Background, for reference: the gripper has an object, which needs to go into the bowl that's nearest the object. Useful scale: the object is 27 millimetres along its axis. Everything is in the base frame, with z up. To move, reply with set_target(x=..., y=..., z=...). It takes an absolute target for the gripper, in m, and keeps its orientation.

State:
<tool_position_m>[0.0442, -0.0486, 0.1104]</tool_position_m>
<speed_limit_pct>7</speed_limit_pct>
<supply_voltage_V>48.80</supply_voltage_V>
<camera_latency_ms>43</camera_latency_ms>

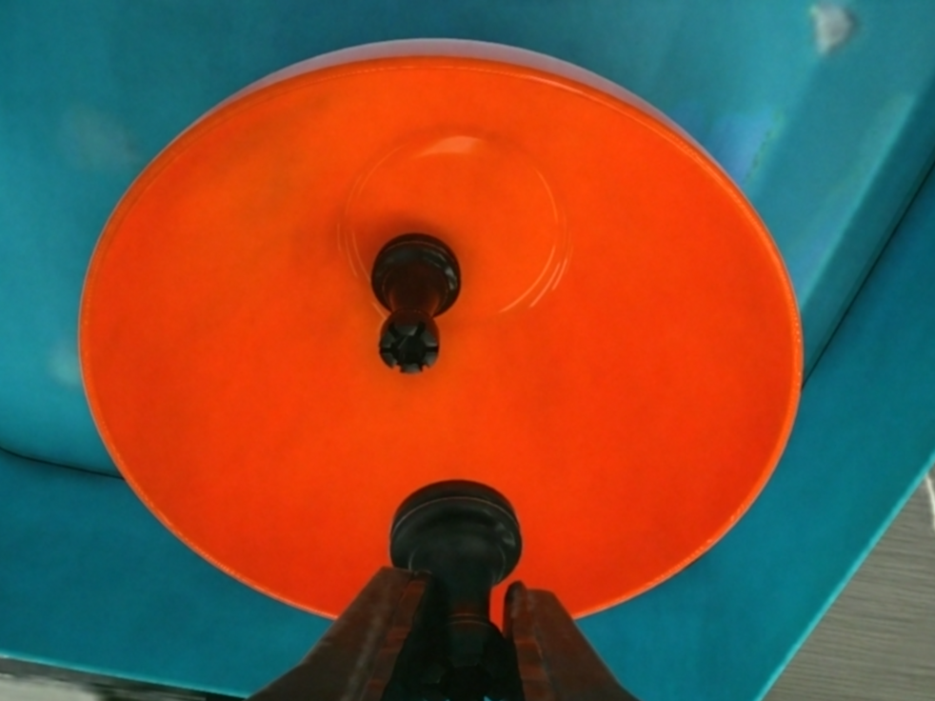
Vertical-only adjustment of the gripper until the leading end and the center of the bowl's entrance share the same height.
set_target(x=0.0442, y=-0.0486, z=0.0775)
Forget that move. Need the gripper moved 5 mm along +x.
set_target(x=0.0492, y=-0.0486, z=0.1104)
